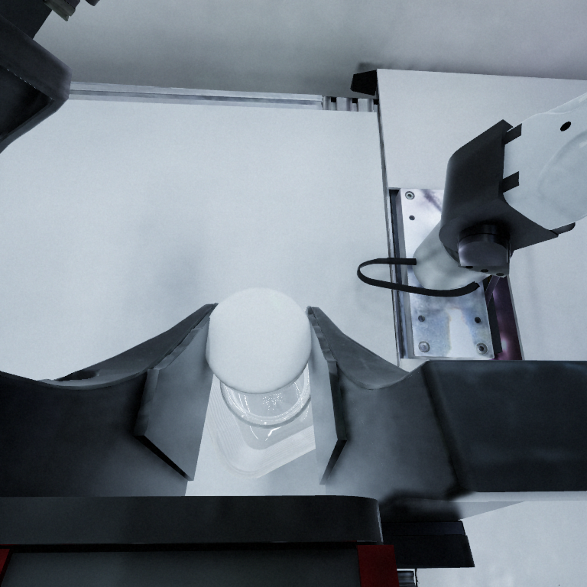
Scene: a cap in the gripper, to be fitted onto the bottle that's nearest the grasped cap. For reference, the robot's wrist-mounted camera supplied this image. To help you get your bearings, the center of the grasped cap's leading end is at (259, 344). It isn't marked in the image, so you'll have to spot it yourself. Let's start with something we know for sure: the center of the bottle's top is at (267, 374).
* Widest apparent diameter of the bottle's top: 91 px
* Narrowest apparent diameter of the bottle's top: 88 px
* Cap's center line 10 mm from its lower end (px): (258, 338)
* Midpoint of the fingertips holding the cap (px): (261, 302)
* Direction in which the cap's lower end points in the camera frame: [-0.04, 0.34, 0.94]
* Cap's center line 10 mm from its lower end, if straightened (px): (258, 339)
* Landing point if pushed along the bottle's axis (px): (260, 347)

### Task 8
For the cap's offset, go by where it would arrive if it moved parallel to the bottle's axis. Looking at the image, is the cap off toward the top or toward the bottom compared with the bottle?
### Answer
It's off toward the top of the image.

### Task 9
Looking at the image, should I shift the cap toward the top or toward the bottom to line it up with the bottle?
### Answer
Shift it toward the bottom of the image.

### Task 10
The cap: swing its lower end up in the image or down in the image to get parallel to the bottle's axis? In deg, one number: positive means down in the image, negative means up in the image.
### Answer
-1
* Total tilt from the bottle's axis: 1°
